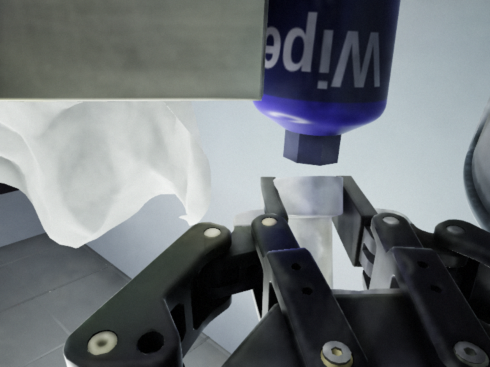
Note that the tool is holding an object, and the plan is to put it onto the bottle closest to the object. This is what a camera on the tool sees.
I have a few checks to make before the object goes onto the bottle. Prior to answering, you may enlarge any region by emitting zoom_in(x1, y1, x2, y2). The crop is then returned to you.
zoom_in(210, 90, 380, 260)
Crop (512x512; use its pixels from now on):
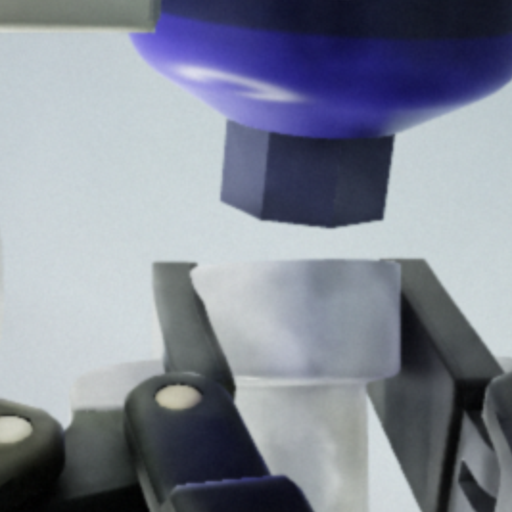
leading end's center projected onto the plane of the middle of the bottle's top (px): [301, 201]
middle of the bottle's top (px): [303, 201]
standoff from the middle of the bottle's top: 9.4 mm
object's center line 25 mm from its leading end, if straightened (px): [276, 427]
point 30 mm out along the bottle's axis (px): [281, 399]
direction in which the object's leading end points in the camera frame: [-0.02, -1.00, 0.05]

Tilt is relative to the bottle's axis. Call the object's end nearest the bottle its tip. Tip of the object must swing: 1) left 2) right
2
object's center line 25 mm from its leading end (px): [299, 448]
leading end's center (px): [294, 266]

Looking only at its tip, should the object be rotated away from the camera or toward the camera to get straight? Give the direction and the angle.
Toward the camera, 23°

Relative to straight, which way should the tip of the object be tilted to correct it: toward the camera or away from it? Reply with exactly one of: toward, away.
toward
